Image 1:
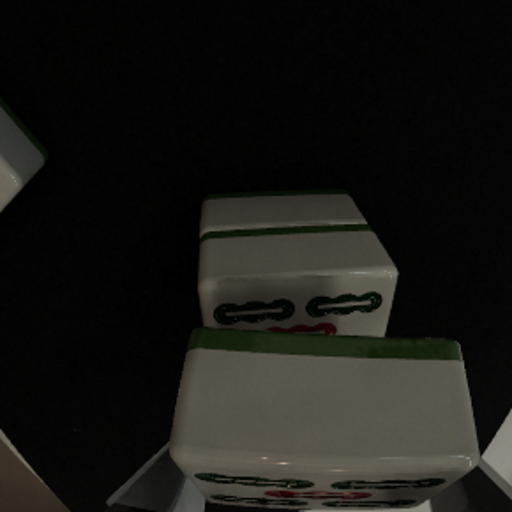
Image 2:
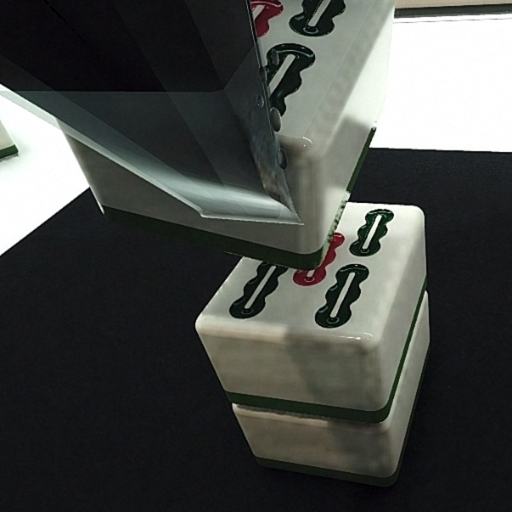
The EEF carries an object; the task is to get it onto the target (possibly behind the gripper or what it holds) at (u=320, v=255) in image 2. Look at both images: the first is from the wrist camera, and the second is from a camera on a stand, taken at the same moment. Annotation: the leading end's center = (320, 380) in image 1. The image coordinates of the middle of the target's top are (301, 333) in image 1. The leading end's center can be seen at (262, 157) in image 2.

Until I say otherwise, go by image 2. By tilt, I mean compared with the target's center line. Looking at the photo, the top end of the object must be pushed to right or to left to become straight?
left

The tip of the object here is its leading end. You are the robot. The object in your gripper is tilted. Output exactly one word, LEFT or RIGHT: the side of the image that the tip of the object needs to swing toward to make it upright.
RIGHT

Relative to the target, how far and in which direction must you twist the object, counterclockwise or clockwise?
Twist it 2° clockwise.

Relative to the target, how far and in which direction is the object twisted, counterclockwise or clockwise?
It's twisted 2° counterclockwise.

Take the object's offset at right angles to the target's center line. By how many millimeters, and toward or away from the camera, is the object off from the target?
2.9 mm away from the camera.

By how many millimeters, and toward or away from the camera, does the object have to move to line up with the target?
2.9 mm toward the camera.

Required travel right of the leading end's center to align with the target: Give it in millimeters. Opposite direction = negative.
5.9

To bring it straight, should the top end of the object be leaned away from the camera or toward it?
Lean it 16 degrees away from the camera.

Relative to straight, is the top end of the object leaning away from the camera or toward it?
It leans 16 degrees toward the camera.
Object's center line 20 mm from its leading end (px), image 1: (320, 485)
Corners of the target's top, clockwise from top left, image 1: (200, 281), (403, 271), (377, 371), (212, 386)
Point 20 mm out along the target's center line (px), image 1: (319, 402)
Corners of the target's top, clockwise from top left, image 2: (286, 194), (426, 203), (369, 344), (185, 320)
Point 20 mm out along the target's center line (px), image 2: (299, 156)
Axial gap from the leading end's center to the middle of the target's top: 19.7 mm
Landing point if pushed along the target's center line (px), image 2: (288, 253)
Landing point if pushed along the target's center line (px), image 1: (301, 312)

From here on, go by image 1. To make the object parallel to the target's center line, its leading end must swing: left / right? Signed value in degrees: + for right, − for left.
-14
